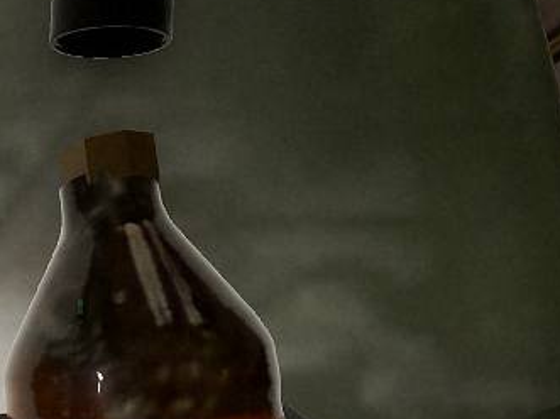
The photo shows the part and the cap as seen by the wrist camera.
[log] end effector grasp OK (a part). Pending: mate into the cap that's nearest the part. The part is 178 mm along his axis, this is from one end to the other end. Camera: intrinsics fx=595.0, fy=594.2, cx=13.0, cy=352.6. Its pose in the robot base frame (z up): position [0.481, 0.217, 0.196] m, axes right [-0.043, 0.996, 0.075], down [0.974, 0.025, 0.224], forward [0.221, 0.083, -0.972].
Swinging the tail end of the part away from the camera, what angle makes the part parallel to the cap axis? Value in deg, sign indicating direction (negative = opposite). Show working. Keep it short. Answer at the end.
If it were straight, the part would be seen about 84° from end-on
It's seen about 71° from end-on
Its tail end leans 84 - 71 = 13° closer to the camera, so its leading end points farther from the camera
Answer: 13
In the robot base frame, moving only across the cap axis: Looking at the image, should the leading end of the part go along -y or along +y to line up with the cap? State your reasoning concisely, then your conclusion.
Move right ≈ -0.7 mm, along [-0.03, 0.98, 0.22]
Move farther from the camera ≈ -0.4 mm, along [0.00, 0.22, -0.98]
y: -0.7 × 0.98 + -0.4 × 0.22 = -0.8 mm
Answer: -y
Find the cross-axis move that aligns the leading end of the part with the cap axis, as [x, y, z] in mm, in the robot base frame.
[0.0, -0.8, 0.2]
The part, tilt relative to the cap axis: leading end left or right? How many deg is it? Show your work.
Leading end at (107, 149)
50 mm back along its center line: (134, 334)
If it were straight, that would be at (98, 333)
The difference has a component of 34.3 px right
At about 3.71 px/mm, that's 34.3 / 3.71 = 9.2 mm
Its tail end leans asin(9.2 / 50) = 11° that way, so its leading end points left
Answer: left, 11 degrees
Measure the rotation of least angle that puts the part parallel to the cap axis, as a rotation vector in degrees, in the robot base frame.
[0, 15, -8]
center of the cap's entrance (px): (109, 42)
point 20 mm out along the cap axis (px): (105, 125)
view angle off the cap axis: 75 degrees
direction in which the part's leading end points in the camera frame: [-0.14, -0.99, 0.03]
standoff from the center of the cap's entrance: 25.9 mm
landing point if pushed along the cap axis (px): (112, 43)
